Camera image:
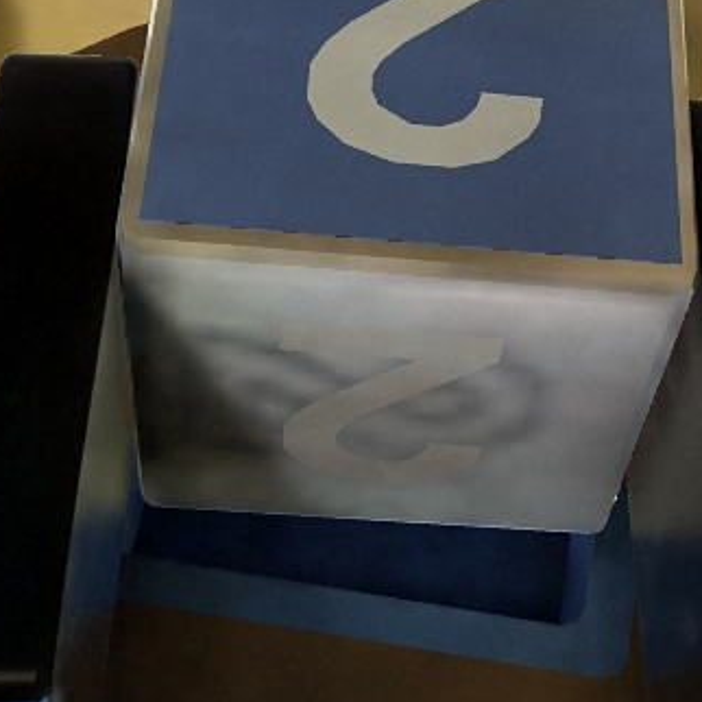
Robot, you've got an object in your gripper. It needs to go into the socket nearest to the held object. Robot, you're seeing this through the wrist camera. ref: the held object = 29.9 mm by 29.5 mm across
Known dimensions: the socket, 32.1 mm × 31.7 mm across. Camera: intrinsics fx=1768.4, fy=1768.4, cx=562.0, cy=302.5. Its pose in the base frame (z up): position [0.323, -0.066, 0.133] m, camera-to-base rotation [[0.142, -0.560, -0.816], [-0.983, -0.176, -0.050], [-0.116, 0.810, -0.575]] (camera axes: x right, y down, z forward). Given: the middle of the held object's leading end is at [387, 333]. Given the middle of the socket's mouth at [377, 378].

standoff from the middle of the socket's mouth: 2.1 mm
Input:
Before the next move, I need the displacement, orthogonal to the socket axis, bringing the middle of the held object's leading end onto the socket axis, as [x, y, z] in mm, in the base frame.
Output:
[0.0, 0.1, 2.4]
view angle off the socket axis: 31.8°
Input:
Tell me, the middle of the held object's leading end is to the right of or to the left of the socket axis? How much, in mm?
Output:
right, 0.3 mm
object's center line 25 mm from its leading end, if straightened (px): [413, 92]
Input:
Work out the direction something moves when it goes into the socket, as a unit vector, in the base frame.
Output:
[-1.00, 0.00, 0.00]
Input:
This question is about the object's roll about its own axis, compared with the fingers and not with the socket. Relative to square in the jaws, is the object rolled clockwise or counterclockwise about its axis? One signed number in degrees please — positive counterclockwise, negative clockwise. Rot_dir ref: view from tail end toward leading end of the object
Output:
-1.8
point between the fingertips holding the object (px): [399, 173]
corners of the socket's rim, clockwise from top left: [197, 159], [629, 236], [584, 630], [80, 546]
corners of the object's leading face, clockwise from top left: [189, 145], [597, 181], [605, 542], [138, 514]
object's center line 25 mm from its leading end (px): [418, 96]
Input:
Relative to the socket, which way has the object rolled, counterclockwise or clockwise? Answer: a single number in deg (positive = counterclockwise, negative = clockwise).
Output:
7.1
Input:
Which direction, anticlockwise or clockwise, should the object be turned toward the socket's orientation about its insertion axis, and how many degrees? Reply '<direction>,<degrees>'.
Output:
clockwise,7.1
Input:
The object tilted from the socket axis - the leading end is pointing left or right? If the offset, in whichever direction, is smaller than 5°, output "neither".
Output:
neither
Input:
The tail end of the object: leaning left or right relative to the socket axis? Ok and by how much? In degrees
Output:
right, 0.6°
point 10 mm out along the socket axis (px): [386, 296]
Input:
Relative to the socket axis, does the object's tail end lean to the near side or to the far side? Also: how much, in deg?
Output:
near side, 0.5°
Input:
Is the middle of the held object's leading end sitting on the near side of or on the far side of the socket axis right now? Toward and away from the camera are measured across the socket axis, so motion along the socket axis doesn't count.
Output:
far side
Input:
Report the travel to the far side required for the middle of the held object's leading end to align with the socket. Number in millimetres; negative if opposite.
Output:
-2.4
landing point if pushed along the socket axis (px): [385, 350]
